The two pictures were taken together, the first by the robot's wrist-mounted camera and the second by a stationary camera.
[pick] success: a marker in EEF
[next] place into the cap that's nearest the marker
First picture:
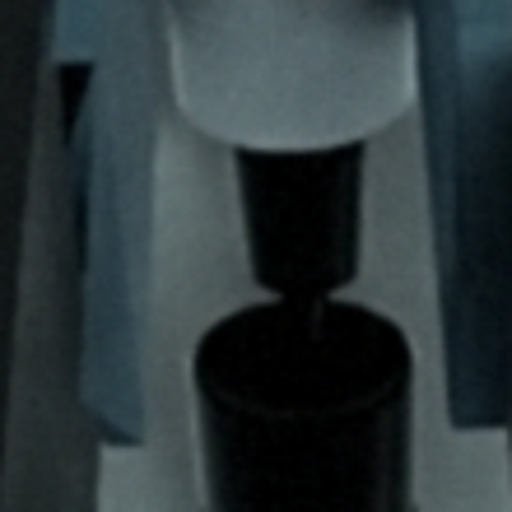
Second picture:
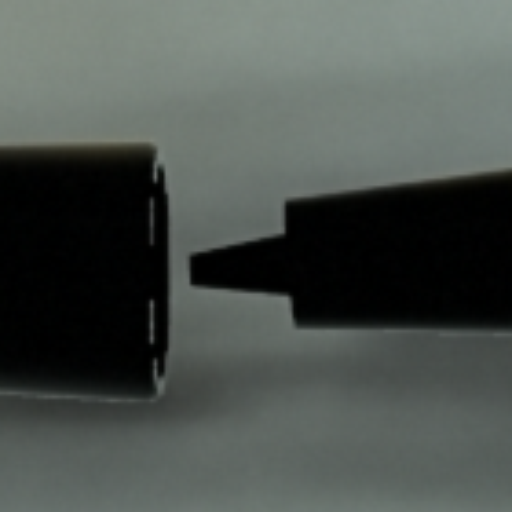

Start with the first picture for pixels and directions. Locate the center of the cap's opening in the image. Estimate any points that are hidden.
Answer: (302, 355)
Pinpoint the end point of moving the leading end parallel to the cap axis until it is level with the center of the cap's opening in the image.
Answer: (309, 357)
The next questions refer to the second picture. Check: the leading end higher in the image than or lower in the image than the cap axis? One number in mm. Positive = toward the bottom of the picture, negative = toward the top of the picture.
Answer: -0.1
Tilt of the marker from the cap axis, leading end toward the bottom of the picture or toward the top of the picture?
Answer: Down
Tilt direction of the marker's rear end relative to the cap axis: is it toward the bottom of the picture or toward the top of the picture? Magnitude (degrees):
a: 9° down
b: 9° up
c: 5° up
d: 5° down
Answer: c
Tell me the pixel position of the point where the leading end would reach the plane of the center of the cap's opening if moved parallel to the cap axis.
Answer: (159, 270)
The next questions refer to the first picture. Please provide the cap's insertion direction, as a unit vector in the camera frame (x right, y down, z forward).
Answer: [0.06, 0.93, 0.35]
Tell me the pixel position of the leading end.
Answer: (308, 334)
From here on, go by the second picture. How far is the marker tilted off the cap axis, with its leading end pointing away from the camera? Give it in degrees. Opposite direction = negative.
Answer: 2
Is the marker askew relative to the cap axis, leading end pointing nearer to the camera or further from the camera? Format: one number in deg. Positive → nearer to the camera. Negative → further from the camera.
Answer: -2
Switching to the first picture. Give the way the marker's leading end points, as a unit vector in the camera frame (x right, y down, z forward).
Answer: [0.06, 0.90, 0.43]
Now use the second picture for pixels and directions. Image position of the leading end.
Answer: (190, 270)
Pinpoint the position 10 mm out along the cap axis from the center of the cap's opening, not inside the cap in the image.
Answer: (328, 274)
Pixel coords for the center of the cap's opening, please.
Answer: (160, 271)
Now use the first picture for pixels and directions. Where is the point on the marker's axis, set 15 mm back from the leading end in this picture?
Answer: (298, 150)
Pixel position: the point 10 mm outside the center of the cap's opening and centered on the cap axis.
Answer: (296, 229)
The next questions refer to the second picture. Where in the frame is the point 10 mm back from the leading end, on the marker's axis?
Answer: (358, 260)
